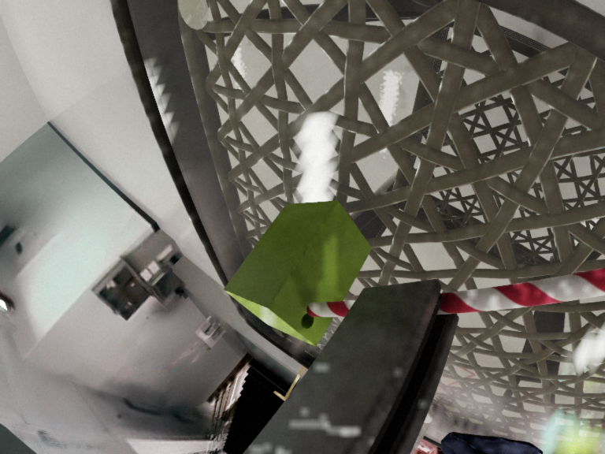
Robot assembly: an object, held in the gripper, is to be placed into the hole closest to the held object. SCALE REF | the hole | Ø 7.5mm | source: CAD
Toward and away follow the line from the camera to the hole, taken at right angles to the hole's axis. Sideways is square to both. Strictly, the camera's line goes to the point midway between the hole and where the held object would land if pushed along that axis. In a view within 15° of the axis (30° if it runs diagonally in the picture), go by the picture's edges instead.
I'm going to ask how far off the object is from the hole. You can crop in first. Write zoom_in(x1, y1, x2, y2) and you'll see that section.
zoom_in(260, 260, 360, 360)
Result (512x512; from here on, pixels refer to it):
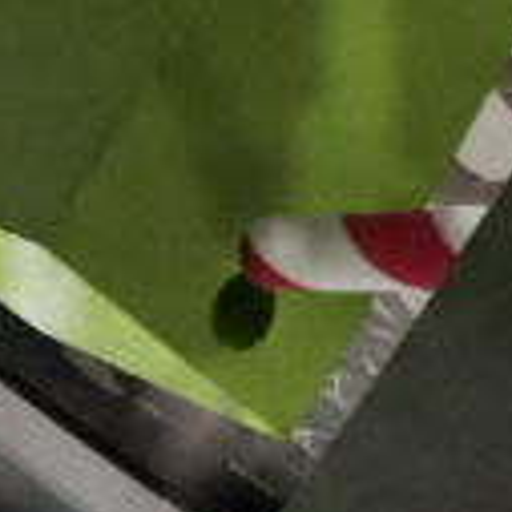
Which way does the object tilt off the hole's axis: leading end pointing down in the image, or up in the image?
Down
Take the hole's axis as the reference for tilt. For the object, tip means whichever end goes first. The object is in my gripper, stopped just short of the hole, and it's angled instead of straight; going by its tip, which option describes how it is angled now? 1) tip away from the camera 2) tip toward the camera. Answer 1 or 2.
1
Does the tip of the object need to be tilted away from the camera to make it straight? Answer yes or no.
no
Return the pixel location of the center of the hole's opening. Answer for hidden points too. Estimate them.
[244, 310]
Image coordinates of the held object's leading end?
[268, 252]
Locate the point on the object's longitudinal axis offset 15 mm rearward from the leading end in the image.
[382, 251]
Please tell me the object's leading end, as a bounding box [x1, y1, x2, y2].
[239, 216, 297, 289]
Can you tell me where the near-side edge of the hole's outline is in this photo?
[214, 301]
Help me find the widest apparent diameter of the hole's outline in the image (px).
83 px
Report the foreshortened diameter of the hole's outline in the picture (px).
61 px
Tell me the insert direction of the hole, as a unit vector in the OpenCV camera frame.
[-0.64, -0.01, 0.77]
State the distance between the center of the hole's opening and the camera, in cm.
14.4 cm
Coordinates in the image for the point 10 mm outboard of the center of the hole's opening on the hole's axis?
[321, 338]
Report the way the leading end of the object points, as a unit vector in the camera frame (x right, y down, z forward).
[-0.59, 0.21, 0.78]
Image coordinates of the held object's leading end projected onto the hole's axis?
[256, 315]
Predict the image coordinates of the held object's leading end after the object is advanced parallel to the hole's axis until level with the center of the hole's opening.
[256, 248]
